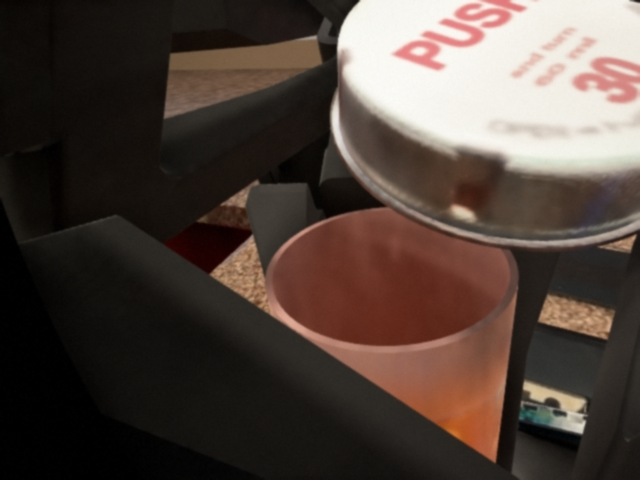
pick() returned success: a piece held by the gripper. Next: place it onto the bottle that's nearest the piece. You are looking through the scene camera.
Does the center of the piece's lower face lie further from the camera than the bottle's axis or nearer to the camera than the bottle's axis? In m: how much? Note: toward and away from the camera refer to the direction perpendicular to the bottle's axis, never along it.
0.0058 m further

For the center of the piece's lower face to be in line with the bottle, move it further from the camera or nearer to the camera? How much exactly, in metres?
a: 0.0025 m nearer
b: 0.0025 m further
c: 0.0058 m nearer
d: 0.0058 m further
c

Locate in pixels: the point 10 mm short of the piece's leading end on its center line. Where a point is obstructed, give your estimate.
[516, 63]

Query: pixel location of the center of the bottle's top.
[386, 264]

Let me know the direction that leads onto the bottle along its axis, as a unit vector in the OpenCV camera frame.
[0.12, 0.85, 0.51]

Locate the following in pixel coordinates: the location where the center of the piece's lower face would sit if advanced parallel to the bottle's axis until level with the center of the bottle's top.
[490, 250]

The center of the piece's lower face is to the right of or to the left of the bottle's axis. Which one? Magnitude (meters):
0.0205 m right

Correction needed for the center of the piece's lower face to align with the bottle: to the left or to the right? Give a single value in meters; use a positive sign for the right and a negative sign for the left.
-0.0205

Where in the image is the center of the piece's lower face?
[501, 115]

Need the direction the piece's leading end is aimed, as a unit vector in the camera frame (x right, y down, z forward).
[0.04, 0.63, 0.78]

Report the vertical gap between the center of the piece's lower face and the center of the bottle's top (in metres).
0.0277

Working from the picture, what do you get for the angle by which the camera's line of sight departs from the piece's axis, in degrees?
55

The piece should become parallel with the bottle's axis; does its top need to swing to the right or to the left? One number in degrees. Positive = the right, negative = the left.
-8

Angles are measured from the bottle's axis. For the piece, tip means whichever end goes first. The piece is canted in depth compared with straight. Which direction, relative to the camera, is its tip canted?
Away from the camera

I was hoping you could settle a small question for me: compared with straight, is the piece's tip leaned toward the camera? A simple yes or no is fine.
No

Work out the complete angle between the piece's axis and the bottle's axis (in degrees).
21
